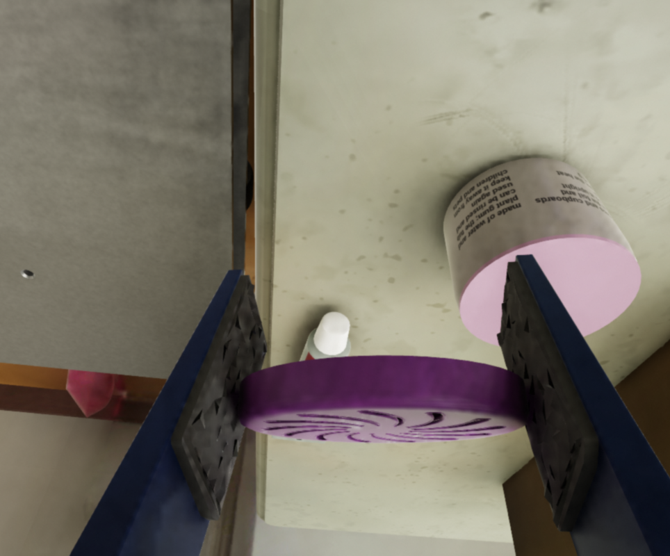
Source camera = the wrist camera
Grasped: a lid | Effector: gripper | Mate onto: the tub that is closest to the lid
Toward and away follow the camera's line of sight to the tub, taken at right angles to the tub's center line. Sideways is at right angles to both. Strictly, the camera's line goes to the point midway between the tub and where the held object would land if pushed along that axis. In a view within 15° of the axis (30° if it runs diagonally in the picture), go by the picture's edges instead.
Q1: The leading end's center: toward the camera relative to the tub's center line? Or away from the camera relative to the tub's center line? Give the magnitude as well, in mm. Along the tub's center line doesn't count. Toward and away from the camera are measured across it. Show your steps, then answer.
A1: Leading end at (377, 392), tub at (546, 300)
Gap along the axis ≈ 50.3 mm
Pushed straight on, it lands at (370, 243)
Its miss has a component of 93.4 px toward the camera
Scale that way ≈ 2.11 px/mm
Offset = 93.4 / 2.11 = 44.3 mm
Final answer: 44.3 mm toward

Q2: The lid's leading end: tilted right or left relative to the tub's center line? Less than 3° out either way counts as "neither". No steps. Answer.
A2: Right

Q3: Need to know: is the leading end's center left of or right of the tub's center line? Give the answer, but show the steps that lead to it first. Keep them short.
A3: Leading end at (377, 392), tub at (546, 300)
Gap along the axis ≈ 50.3 mm
Pushed straight on, it lands at (370, 243)
Its miss has a component of 157.9 px left
Scale that way ≈ 3.27 px/mm
Offset = 157.9 / 3.27 = 48.3 mm
Final answer: Left

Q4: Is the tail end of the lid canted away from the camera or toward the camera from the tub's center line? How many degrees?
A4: 18° away
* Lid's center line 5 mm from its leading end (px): (378, 414)
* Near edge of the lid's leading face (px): (327, 357)
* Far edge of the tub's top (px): (548, 346)
